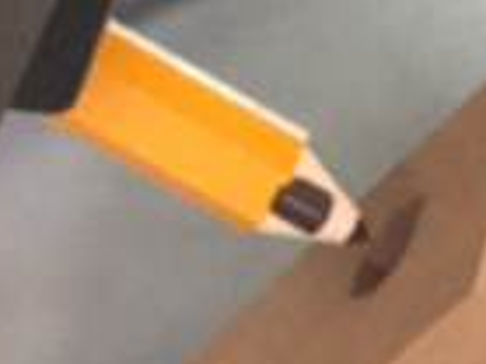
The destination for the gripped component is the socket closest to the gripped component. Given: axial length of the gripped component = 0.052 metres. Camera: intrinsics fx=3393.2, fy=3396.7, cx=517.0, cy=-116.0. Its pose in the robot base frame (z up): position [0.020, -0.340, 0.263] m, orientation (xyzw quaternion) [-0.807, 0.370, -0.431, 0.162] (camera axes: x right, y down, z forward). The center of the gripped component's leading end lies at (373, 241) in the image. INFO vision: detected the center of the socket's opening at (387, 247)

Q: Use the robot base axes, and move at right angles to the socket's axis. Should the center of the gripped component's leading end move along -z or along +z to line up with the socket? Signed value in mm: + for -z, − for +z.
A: -0.1
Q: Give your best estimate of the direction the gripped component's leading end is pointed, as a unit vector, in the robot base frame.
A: [0.23, -0.97, 0.08]
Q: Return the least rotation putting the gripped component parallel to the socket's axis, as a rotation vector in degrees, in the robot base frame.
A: [4, 1, -1]
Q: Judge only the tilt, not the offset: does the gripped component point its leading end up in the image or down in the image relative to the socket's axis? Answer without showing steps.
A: up
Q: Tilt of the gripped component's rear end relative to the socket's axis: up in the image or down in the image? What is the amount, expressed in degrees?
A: down, 4°
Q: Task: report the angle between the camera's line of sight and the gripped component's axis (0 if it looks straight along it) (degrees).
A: 78°
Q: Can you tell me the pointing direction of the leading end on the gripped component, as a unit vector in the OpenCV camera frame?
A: [0.84, 0.50, 0.20]
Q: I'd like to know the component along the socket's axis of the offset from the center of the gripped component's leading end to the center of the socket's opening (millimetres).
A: 1.4 mm
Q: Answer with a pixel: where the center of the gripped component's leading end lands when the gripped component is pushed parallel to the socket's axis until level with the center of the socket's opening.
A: (386, 250)
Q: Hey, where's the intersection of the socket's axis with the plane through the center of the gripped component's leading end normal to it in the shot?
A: (375, 239)
